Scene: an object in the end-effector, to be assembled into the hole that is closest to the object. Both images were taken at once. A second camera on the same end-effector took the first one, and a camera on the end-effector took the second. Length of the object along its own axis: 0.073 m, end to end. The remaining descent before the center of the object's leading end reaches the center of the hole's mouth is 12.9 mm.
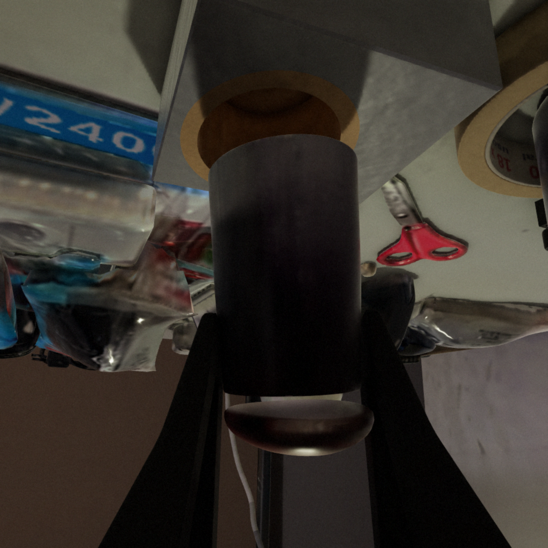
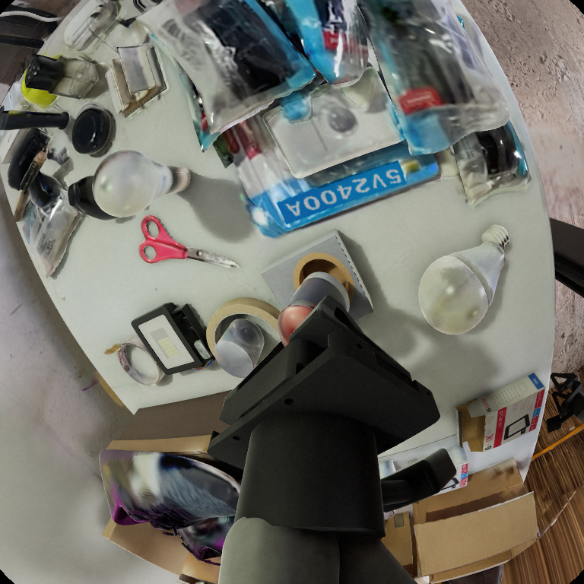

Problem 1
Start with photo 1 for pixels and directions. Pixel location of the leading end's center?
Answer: (280, 173)
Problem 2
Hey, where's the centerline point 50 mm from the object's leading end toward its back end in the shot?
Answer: (288, 355)
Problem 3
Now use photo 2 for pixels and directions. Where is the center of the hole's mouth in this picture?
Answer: (323, 285)
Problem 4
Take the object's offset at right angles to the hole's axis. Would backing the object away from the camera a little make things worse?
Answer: Yes
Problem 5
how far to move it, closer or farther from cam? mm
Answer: closer, 6.7 mm
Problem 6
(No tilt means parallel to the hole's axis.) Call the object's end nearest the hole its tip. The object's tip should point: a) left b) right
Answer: a
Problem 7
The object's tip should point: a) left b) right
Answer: a
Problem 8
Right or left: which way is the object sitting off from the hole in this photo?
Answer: right
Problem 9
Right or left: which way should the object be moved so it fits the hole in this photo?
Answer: left
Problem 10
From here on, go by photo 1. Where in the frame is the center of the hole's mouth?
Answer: (267, 145)
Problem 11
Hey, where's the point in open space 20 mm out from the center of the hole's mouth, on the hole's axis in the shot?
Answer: (266, 206)
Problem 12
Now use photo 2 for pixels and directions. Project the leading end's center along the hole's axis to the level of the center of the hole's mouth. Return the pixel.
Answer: (325, 292)
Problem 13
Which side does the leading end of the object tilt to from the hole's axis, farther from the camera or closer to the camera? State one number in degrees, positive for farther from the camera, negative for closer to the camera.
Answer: 3
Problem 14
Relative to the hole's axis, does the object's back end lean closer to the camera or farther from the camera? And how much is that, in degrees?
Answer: Closer, 3°
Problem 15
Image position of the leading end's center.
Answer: (325, 298)
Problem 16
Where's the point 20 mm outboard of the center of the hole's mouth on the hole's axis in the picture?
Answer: (323, 294)
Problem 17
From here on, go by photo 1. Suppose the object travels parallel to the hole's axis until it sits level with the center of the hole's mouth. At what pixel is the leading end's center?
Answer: (281, 134)
